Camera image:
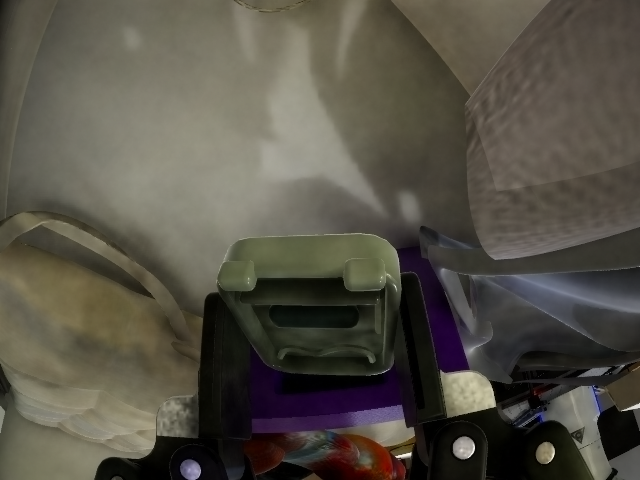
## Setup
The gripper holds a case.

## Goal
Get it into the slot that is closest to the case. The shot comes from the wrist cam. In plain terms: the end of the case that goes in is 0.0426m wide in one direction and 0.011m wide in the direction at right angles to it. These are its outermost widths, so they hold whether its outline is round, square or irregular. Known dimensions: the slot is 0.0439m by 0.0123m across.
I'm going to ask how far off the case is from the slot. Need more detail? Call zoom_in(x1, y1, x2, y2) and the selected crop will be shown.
zoom_in(220, 210, 480, 470)
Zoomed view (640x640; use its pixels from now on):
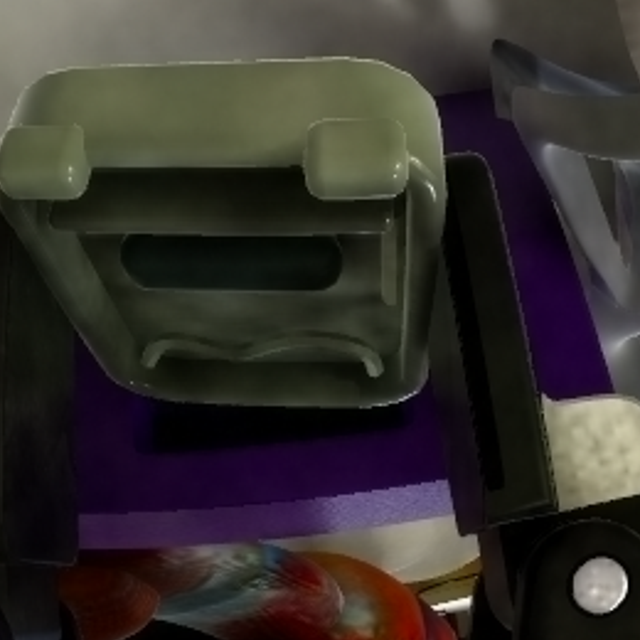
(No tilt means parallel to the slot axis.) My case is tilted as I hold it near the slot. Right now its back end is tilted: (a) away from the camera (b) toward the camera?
a
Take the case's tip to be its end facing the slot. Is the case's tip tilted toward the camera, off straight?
Yes.
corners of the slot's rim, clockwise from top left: (133, 384), (403, 354), (416, 424), (133, 454)
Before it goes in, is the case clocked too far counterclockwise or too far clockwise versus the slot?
clockwise
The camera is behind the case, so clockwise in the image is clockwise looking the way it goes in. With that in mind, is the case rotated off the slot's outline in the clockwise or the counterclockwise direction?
It's rotated off in the clockwise direction.
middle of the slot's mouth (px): (271, 407)
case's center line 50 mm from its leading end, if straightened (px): (229, 164)
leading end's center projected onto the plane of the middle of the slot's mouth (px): (281, 407)
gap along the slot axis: 1.43 cm
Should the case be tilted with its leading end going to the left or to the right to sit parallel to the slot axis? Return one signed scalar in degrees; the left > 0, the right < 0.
1
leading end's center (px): (274, 374)
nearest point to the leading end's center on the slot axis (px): (262, 374)
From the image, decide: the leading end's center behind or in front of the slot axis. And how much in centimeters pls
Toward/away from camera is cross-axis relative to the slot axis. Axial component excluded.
in front, 0.04 cm
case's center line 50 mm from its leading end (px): (217, 145)
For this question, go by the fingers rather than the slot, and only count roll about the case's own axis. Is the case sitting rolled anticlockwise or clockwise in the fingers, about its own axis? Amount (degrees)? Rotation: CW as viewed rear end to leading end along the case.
clockwise, 9 degrees
